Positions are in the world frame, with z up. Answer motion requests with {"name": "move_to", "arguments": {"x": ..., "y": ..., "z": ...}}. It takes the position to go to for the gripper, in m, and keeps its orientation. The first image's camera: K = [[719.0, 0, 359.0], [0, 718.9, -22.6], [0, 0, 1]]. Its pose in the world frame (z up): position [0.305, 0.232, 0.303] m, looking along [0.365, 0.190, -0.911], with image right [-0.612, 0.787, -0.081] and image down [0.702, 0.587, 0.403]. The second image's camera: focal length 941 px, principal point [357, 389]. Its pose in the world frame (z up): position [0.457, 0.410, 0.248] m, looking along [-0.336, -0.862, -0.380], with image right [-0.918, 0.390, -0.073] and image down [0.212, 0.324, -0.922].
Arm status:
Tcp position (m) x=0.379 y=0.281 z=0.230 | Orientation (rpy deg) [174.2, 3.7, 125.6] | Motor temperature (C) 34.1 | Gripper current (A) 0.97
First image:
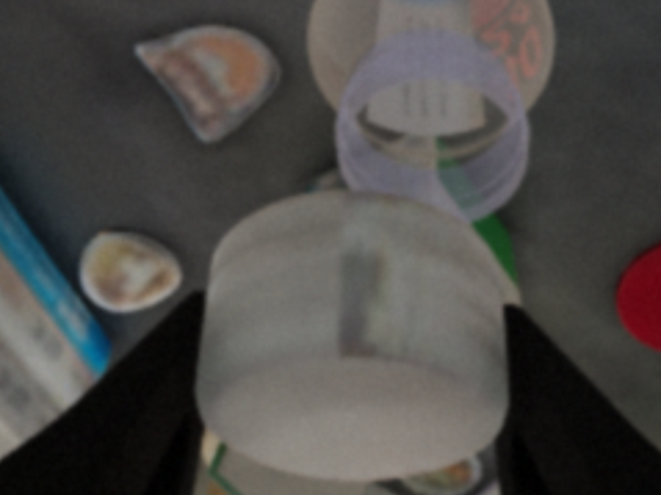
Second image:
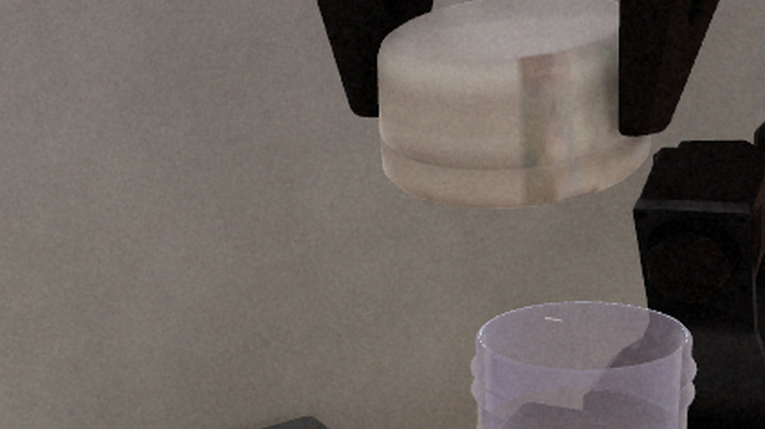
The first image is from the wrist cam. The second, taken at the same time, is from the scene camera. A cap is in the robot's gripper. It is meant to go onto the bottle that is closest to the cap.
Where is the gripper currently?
x=0.379 y=0.281 z=0.230

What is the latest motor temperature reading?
34.1 C

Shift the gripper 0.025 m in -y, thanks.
{"name": "move_to", "arguments": {"x": 0.379, "y": 0.256, "z": 0.230}}
